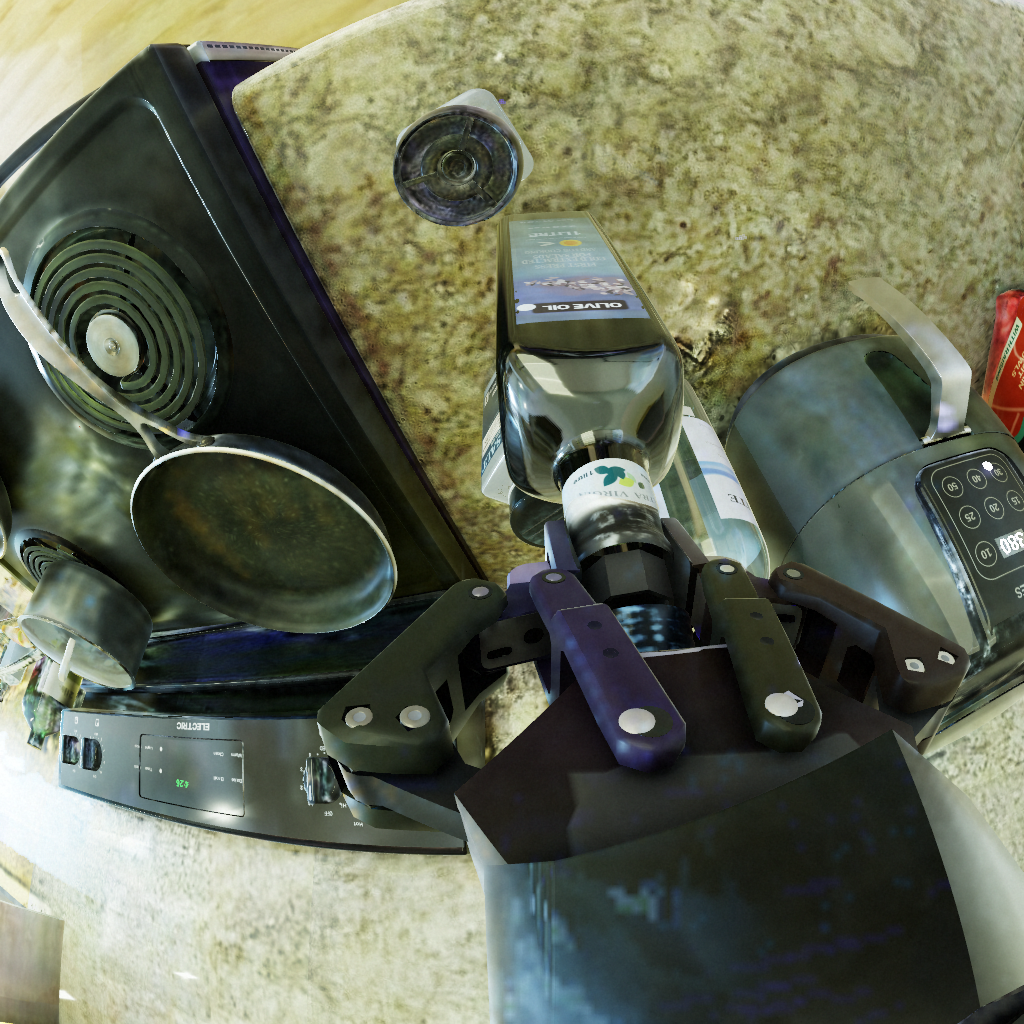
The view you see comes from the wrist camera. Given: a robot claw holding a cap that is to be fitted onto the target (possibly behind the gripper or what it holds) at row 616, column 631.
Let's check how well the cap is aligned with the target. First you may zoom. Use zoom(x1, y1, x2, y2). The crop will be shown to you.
zoom(510, 510, 720, 720)
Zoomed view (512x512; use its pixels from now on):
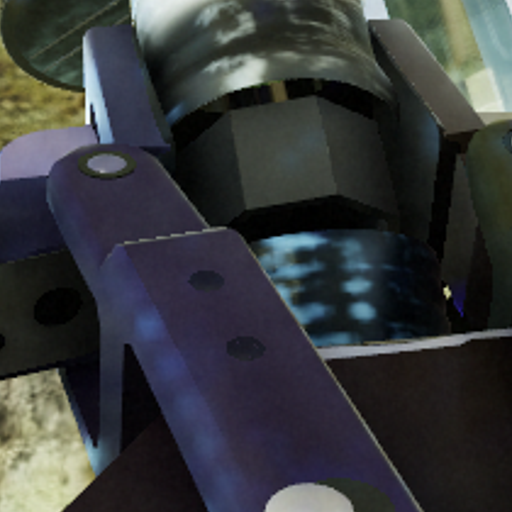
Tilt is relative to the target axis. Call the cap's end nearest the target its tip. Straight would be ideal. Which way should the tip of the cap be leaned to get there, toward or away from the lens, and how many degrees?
Away from the lens, 10°
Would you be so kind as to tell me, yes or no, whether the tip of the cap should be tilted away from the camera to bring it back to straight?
Yes
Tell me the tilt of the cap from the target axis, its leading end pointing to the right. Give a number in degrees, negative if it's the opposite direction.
+3
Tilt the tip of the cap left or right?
Left
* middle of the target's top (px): (296, 258)
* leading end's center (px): (300, 283)
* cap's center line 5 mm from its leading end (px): (305, 325)
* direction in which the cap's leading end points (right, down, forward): [-0.02, -0.84, 0.55]
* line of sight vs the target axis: 60 deg
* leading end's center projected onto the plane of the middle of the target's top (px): (293, 244)
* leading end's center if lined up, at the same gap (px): (303, 297)
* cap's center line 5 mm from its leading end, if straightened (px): (307, 322)
